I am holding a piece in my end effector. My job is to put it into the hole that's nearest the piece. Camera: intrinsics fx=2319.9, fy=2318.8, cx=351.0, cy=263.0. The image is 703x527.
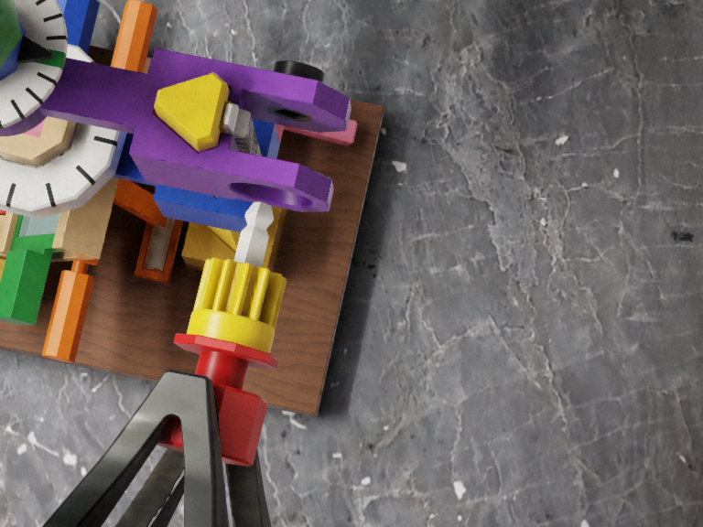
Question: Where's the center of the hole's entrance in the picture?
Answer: [289, 114]
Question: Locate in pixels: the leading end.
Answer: [262, 203]
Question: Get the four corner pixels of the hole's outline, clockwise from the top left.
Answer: [274, 111], [284, 109], [305, 116], [294, 118]
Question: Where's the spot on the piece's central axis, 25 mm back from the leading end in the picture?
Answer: [244, 277]
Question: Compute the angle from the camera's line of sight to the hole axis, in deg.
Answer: 77
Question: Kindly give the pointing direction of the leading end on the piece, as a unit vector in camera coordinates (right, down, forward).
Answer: [0.23, -0.96, 0.15]
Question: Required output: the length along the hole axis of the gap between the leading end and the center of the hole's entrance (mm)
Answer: 32.5
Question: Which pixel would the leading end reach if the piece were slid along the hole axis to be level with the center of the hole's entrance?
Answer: [283, 108]
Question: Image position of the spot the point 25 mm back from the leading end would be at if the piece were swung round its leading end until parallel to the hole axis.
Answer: [246, 277]
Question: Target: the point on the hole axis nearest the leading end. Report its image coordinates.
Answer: [268, 208]
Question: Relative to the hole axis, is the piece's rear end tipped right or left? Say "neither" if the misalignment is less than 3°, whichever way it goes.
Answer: neither
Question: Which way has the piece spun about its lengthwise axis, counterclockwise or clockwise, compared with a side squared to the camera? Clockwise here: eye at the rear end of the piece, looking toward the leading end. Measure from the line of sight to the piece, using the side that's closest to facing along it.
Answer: Clockwise
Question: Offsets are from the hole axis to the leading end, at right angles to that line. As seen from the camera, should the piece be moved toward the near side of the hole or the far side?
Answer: far
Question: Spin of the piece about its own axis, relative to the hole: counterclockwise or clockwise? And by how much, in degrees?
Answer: 6° clockwise
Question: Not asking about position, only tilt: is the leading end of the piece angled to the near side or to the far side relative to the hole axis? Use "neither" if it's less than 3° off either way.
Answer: neither
